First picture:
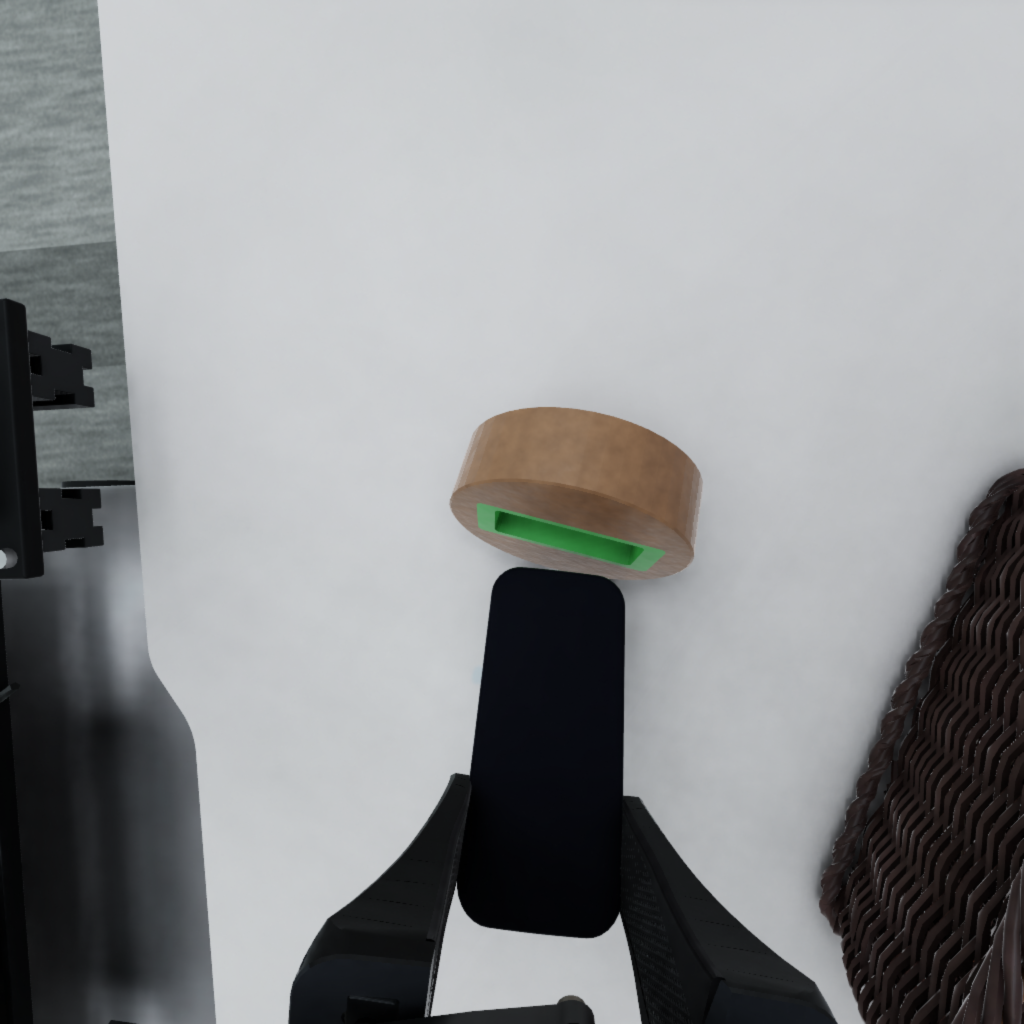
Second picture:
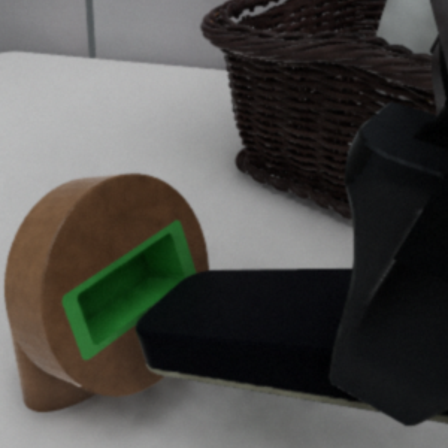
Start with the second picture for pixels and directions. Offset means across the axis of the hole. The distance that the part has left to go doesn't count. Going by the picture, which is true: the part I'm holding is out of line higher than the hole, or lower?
lower
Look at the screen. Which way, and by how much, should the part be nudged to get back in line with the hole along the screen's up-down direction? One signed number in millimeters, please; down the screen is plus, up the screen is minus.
-10.0 mm
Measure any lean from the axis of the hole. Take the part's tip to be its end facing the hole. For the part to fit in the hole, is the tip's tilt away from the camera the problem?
No
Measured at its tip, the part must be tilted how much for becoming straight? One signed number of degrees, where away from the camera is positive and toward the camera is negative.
+6°
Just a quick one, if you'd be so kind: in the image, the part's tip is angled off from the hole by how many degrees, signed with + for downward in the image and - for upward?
+6°
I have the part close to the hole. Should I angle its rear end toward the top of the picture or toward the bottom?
Bottom
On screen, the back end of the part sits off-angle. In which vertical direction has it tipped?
Up
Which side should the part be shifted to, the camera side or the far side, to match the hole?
The camera side, 9.2 mm.
